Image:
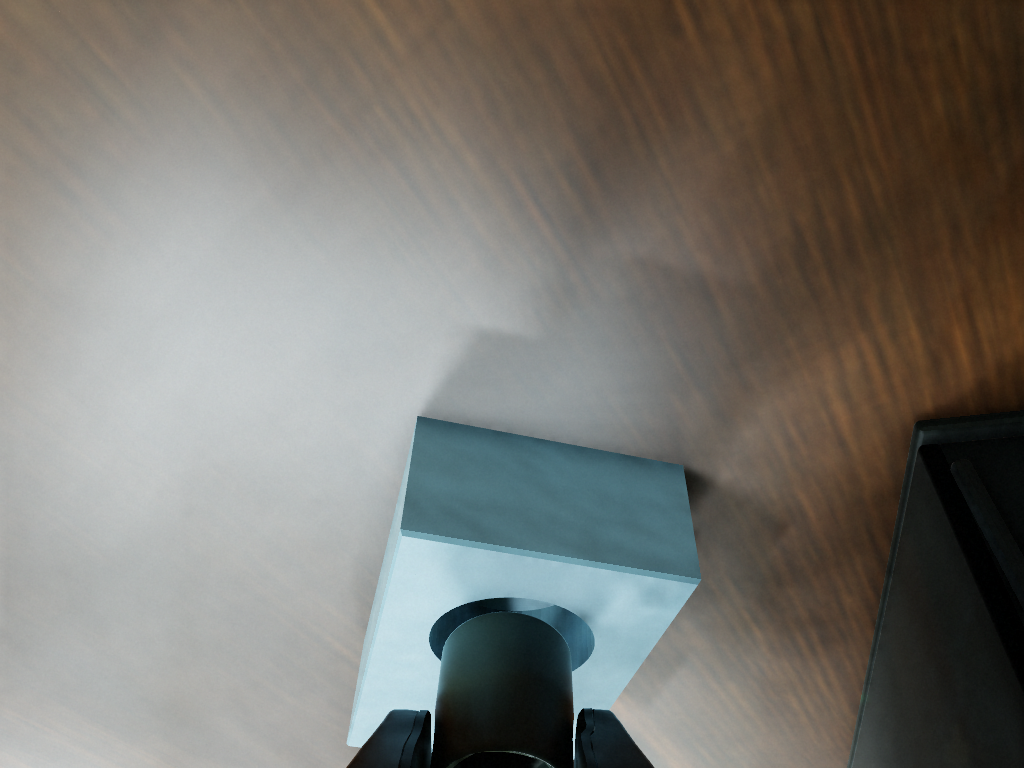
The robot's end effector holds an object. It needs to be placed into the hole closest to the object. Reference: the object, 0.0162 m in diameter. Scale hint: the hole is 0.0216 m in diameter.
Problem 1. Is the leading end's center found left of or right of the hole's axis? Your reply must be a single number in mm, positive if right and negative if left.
-1
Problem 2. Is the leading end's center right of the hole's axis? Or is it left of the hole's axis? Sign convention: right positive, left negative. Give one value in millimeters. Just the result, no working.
-1
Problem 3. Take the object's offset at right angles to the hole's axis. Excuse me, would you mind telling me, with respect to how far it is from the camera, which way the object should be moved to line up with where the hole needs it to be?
Farther from the camera
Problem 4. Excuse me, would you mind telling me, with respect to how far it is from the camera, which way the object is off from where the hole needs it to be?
Too near the camera
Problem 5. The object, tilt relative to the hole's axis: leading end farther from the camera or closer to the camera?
Farther
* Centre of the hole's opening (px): (511,643)
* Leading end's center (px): (506,657)
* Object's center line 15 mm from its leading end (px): (502,761)
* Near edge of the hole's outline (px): (513,597)
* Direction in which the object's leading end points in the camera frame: [0.02, -0.47, 0.88]
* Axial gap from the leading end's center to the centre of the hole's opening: 3 mm
